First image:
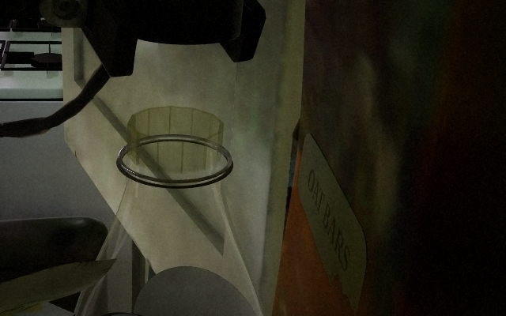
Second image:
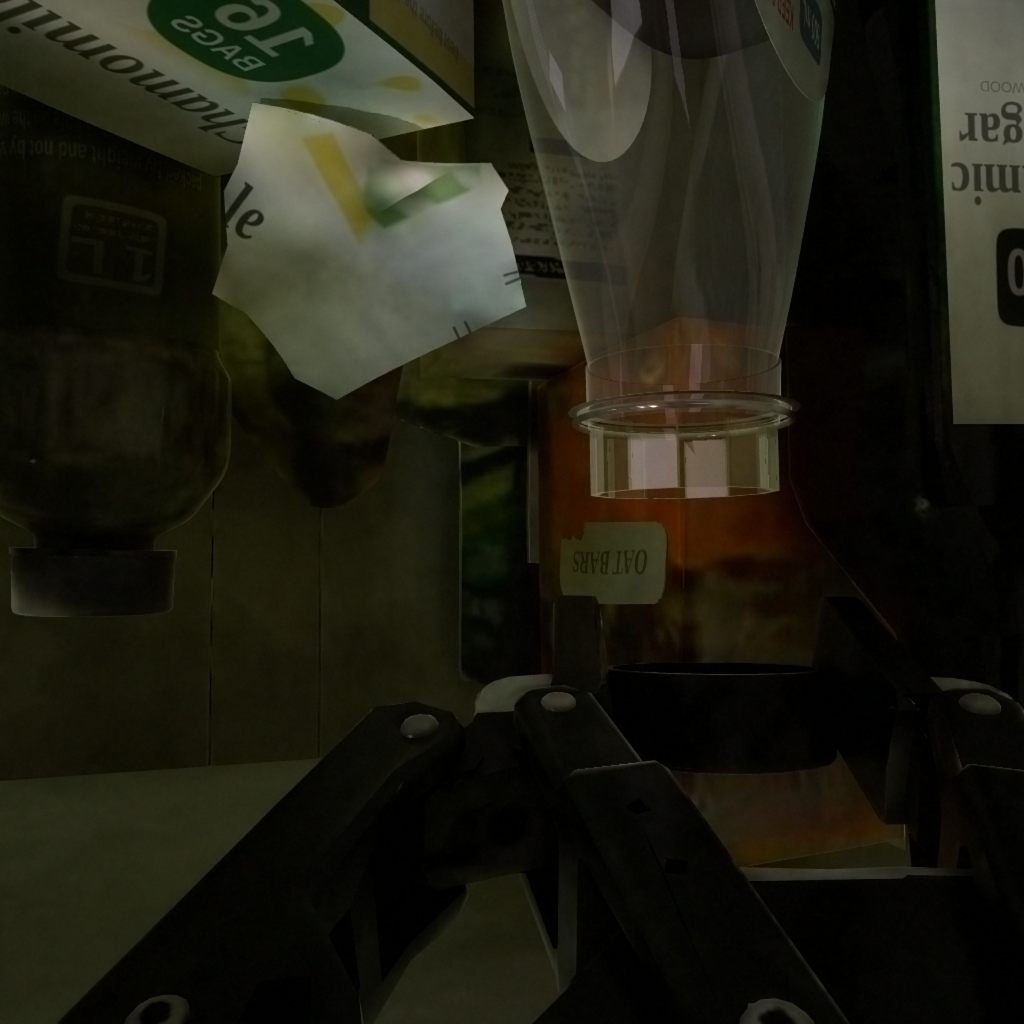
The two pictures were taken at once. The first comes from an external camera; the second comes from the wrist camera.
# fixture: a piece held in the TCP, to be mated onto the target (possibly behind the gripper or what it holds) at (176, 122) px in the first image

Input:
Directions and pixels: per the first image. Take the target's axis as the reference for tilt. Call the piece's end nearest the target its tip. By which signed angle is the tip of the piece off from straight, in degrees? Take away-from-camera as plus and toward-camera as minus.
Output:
-3°

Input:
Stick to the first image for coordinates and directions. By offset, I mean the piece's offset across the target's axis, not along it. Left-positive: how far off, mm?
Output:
-1.5 mm

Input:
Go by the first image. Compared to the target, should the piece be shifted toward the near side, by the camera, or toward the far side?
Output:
Toward the near side, 6.0 mm.
